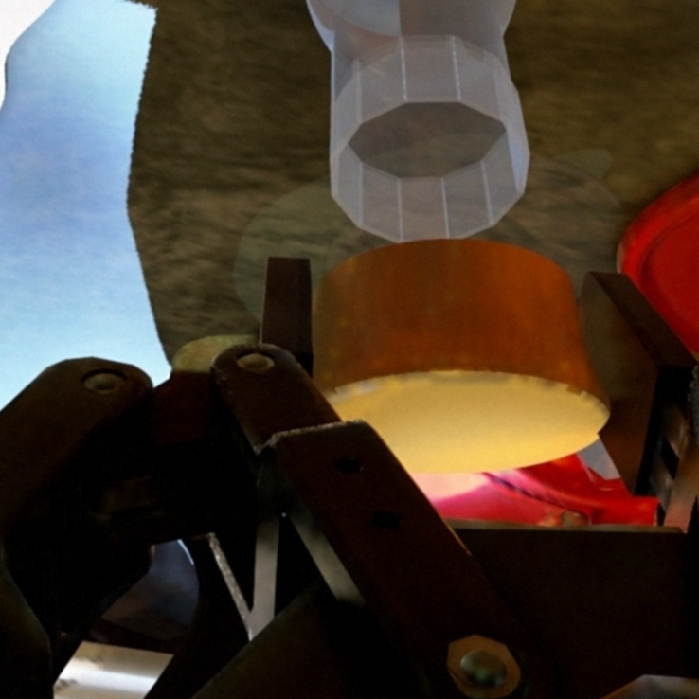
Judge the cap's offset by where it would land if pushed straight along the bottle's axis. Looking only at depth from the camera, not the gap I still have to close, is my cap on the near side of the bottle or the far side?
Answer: It's on the near side.

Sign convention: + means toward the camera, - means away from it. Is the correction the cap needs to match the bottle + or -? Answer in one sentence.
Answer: The correction is -.

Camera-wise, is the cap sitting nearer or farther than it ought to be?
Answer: nearer

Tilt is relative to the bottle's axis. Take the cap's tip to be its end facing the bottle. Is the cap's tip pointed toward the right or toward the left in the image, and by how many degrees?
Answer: Toward the right, 2.1°

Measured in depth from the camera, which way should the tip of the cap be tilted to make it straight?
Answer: Away from the camera

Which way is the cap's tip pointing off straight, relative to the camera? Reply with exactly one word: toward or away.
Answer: toward

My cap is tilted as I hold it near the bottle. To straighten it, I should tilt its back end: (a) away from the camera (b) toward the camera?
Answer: b
